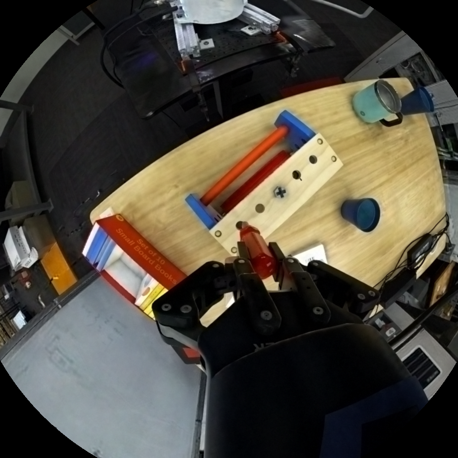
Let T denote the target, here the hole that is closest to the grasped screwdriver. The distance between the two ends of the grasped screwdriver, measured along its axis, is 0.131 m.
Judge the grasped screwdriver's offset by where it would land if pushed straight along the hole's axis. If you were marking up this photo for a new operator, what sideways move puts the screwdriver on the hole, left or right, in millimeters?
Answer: Left, 4.5 mm

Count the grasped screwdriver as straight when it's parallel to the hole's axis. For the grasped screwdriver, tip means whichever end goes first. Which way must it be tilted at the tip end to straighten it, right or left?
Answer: right

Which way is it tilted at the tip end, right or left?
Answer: left

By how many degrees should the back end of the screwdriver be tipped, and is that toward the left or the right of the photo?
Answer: 3.2°, toward the left.

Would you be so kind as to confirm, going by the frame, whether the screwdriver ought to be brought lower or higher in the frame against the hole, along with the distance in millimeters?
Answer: Lower, 8.3 mm

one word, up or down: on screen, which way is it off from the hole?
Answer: up

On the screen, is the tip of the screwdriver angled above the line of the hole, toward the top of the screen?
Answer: Yes

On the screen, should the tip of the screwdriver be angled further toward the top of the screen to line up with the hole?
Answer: No

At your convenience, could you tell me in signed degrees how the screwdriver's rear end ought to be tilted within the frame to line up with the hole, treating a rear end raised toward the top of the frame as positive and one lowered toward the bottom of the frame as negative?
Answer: +5.0°
